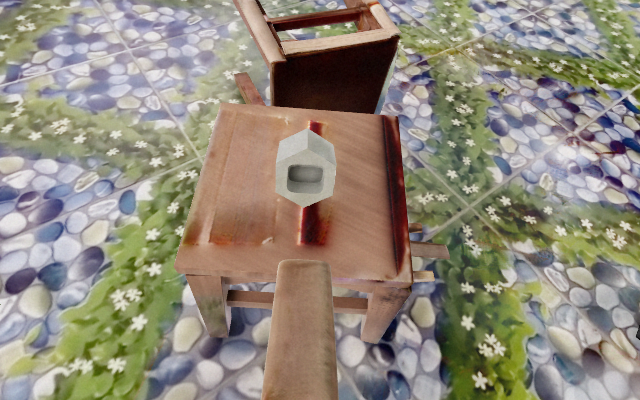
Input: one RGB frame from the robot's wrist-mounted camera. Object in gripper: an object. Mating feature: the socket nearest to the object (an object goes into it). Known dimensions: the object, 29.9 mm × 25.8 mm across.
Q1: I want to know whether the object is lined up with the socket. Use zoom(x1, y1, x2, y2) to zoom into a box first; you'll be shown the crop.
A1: zoom(170, 80, 490, 400)
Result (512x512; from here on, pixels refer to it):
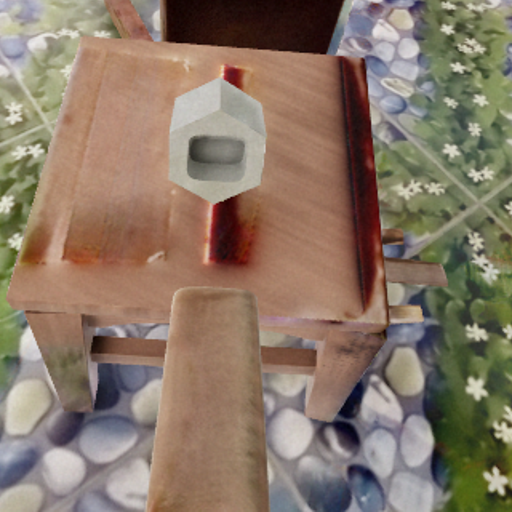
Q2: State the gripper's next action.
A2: Move the object 5.6 mm toward the camera. Then slide it straight in.
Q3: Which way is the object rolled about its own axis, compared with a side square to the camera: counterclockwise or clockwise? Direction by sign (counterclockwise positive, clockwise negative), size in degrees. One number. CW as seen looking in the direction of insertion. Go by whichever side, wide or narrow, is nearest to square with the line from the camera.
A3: -1.7
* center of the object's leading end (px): (214, 309)
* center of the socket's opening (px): (216, 159)
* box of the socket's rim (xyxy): [186, 134, 247, 182]
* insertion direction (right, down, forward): [-0.03, -0.53, 0.85]
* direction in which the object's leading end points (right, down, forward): [-0.02, -0.52, 0.85]
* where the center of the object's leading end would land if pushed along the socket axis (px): (216, 168)
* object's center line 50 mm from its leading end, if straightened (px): (212, 436)
